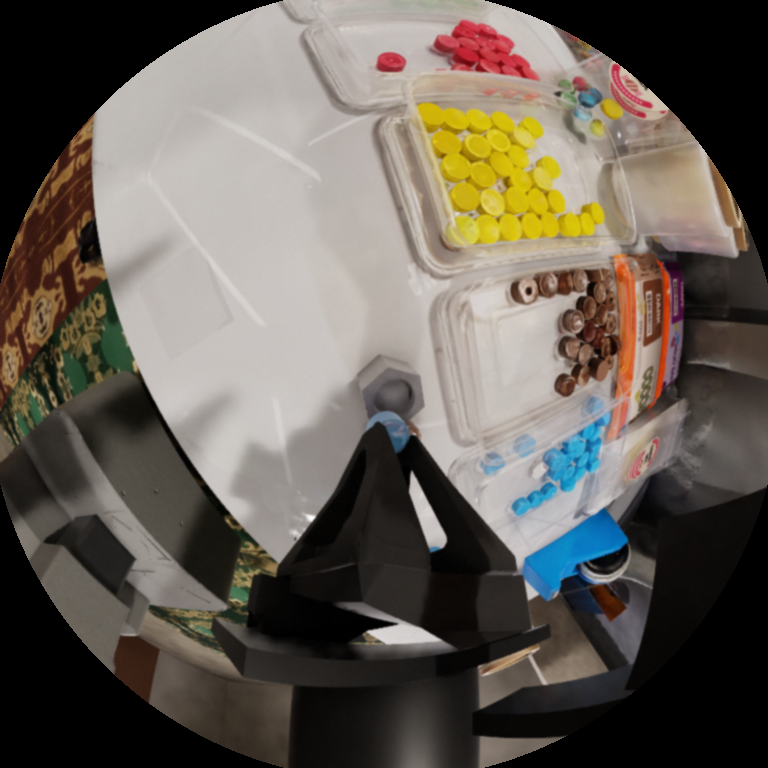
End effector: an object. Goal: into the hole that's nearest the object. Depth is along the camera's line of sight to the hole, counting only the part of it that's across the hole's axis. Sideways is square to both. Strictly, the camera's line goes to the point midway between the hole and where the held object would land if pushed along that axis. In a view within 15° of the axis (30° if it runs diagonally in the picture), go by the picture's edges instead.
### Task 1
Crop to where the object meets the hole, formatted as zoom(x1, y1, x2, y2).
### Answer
zoom(330, 350, 480, 500)
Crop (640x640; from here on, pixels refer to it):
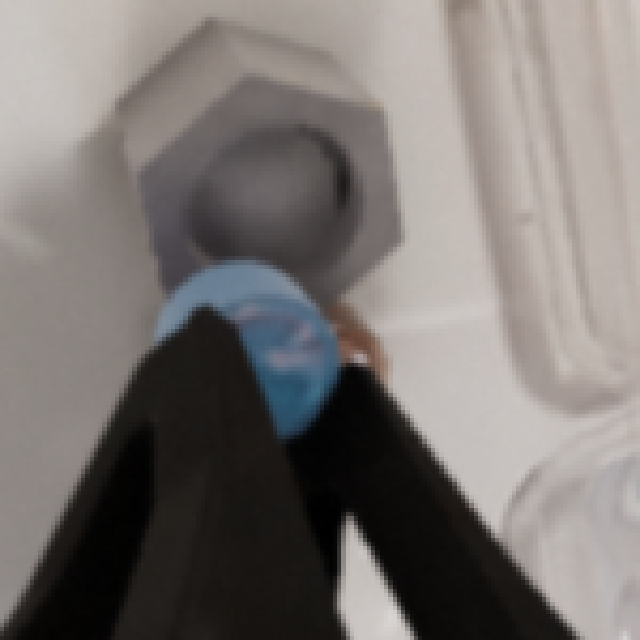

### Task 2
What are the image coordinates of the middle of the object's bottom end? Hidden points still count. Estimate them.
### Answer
[232, 332]

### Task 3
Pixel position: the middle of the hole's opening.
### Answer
[274, 209]

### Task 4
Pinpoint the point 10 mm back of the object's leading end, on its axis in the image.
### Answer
[254, 370]

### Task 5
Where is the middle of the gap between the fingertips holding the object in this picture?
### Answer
[254, 365]

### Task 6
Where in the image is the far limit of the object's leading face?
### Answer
[261, 393]

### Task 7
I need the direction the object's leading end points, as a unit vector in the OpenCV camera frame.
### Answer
[-0.25, -0.28, 0.93]

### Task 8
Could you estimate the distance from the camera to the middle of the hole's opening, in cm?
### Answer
14.6 cm

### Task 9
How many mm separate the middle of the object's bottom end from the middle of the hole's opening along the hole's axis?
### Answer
10 mm

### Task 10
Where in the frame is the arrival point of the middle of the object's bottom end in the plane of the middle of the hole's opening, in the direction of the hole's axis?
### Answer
[218, 295]

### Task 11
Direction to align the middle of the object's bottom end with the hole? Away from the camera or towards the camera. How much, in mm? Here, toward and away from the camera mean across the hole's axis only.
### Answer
8 mm towards

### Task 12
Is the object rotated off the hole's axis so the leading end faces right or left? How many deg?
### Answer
5.1 degrees left

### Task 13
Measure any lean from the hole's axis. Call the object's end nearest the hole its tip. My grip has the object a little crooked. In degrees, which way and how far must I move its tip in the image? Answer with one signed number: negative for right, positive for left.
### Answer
-5.1°

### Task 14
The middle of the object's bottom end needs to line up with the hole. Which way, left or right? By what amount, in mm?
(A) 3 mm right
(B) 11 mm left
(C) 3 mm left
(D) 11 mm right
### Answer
D
